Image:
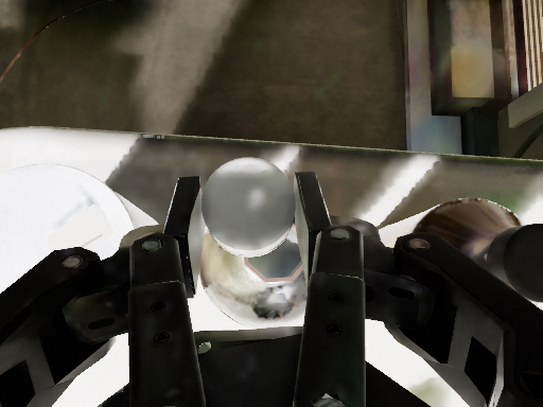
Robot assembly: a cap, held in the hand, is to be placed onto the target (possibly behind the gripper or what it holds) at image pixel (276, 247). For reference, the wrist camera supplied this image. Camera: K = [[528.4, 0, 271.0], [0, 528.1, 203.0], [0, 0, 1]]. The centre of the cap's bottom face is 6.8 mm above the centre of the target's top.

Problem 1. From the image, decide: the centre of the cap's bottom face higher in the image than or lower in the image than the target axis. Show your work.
Bottom at [249, 212], target at [276, 247]
Gap along the axis ≈ 6.8 mm
Pushed straight on, it lands at [249, 215]
Its miss has a component of 32.7 px toward the top of the picture
Scale that way ≈ 2.78 px/mm
Offset = 32.7 / 2.78 = 11.8 mm
So: Higher
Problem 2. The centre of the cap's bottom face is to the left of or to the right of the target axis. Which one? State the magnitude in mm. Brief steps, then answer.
Bottom at [249, 212], target at [276, 247]
Gap along the axis ≈ 6.8 mm
Pushed straight on, it lands at [249, 215]
Its miss has a component of 27.5 px to the left
Scale that way ≈ 2.79 px/mm
Offset = 27.5 / 2.79 = 9.9 mm
So: Left, 9.9 mm
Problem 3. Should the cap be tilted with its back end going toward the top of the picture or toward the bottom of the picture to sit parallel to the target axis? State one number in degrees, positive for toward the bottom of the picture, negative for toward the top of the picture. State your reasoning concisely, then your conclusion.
Bottom at [249, 212]
20 mm back along its center line: [249, 203]
If it were straight, that would be at [250, 203]
The difference has a component of 0.9 px toward the top of the picture
At about 3.19 px/mm, that's 0.9 / 3.19 = 0.3 mm
Its back end leans asin(0.3 / 20) = 1° that way, so its bottom points toward the bottom of the picture
So: 1
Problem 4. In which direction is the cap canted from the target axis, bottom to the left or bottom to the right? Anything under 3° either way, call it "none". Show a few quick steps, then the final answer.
Bottom at [249, 212]
20 mm back along its center line: [249, 203]
If it were straight, that would be at [250, 203]
The difference has a component of 1.2 px to the left
At about 3.23 px/mm, that's 1.2 / 3.23 = 0.4 mm
Its back end leans asin(0.4 / 20) = 1° that way, so its bottom points to the right
So: none
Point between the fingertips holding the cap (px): [249, 198]
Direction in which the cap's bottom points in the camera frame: [-0.04, 0.16, 0.99]
